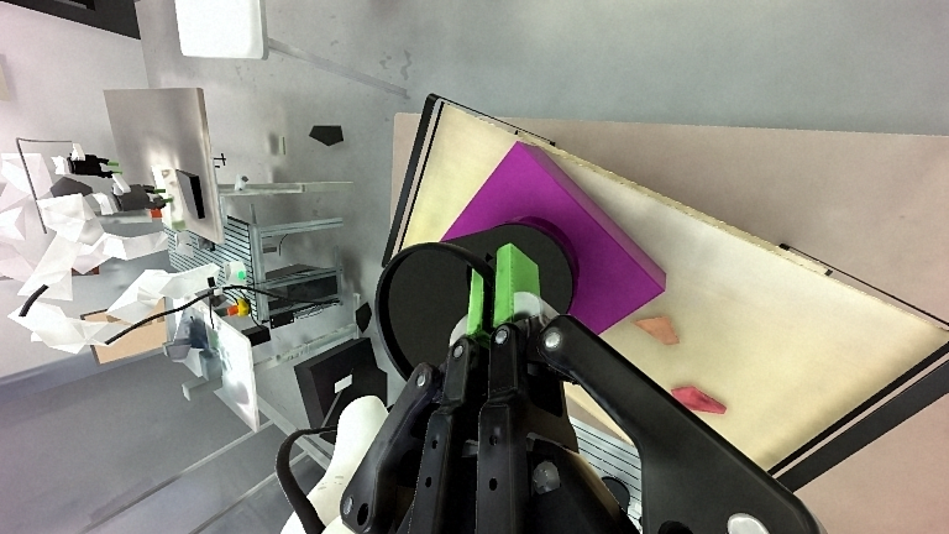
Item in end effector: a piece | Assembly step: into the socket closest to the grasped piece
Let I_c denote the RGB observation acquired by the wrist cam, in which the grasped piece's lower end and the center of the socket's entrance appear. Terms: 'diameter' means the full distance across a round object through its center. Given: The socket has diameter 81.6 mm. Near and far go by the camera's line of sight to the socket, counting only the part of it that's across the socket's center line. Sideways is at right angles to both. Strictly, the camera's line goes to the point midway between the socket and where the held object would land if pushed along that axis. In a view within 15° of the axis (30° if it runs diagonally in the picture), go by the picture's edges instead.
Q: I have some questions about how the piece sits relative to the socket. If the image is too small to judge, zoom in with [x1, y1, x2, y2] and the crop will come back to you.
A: [340, 150, 620, 430]
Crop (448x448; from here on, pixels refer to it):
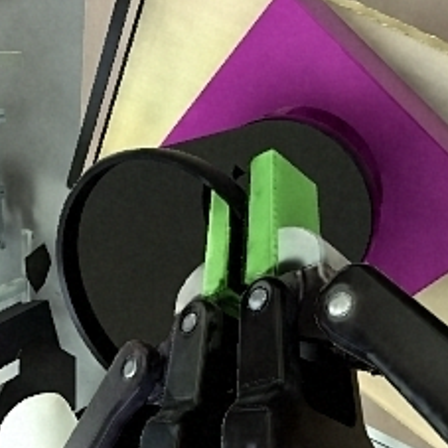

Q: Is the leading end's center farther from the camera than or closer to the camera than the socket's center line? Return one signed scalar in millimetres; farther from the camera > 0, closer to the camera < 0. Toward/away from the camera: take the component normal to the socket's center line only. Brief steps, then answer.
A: Leading end at (288, 205), socket at (298, 188)
Gap along the axis ≈ 29.8 mm
Pushed straight in, it lands at (312, 191)
Its miss has a component of 10.1 px closer to the camera
Scale that way ≈ 1.84 px/mm
Offset = 10.1 / 1.84 = 5.5 mm
Answer: -5.5

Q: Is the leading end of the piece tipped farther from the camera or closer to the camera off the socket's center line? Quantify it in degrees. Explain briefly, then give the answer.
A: If it were straight, the piece would be seen about 28° from end-on
It's seen about 27° from end-on
Its rear end leans 28 - 27 = 1° closer to the camera, so its leading end points farther from the camera
Answer: 1 deg farther
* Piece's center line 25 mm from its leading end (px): (263, 220)
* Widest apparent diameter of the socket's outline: 164 px
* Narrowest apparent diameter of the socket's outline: 149 px
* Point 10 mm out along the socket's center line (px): (291, 192)
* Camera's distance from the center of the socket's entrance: 25.5 cm
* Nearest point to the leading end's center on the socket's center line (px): (273, 202)
